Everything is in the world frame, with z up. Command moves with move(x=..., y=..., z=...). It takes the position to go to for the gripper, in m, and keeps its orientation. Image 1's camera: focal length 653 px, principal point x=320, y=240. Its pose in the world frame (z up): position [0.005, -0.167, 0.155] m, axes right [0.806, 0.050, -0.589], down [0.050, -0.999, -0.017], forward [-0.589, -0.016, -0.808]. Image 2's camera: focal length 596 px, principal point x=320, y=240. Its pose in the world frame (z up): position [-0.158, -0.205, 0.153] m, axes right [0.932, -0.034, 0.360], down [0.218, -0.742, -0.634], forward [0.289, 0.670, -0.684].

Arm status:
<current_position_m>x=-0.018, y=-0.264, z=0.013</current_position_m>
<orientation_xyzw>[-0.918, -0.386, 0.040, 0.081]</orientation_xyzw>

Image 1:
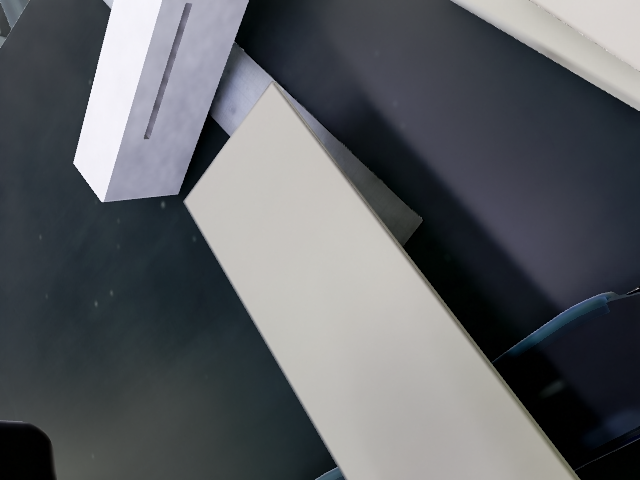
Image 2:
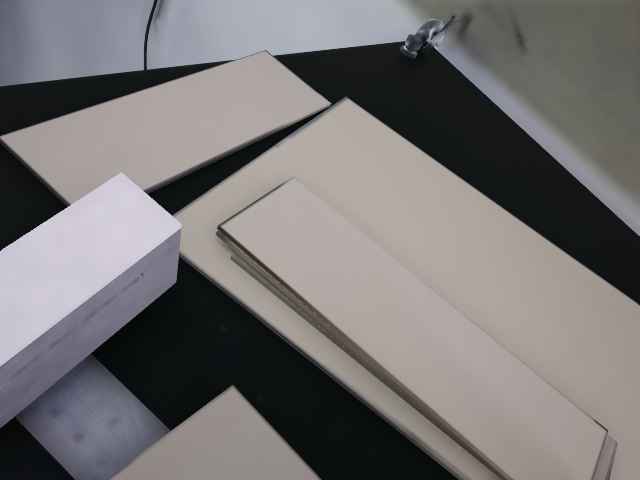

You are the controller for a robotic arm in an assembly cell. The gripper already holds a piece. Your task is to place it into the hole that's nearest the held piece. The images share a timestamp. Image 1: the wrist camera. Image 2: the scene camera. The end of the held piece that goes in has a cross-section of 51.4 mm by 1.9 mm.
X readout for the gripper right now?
-0.018

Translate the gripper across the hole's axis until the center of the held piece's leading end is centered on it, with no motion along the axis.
move(x=-0.017, y=-0.262, z=0.016)
